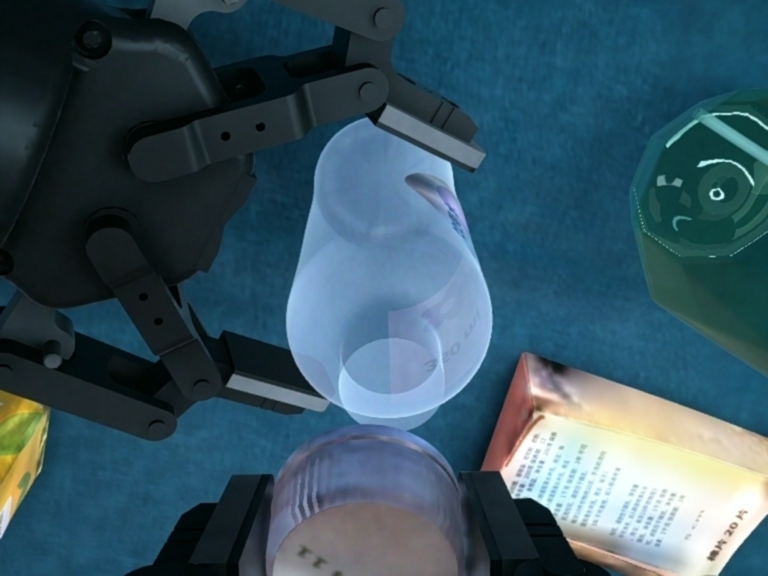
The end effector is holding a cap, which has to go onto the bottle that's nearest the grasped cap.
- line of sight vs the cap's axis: 39.6°
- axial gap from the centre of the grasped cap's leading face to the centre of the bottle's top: 0.051 m
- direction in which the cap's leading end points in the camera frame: [-0.02, -0.43, 0.90]
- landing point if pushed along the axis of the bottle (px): (365, 368)
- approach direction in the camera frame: [-0.02, -0.37, 0.93]
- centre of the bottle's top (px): (391, 386)
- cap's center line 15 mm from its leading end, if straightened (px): (366, 557)
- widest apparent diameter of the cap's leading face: 186 px
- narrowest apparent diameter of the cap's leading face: 148 px
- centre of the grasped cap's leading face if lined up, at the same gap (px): (401, 523)
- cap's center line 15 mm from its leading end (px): (366, 562)
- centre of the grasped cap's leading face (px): (366, 501)
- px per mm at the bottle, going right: 4.3
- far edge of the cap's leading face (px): (369, 572)

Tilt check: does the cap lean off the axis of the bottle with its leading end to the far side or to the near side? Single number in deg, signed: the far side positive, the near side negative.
-3.9

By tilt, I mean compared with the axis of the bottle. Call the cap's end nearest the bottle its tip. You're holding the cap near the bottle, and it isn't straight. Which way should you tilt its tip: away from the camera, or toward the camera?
away

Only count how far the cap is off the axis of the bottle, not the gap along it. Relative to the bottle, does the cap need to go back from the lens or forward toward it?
Back from the lens, 5 mm.

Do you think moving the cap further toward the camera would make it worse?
Yes
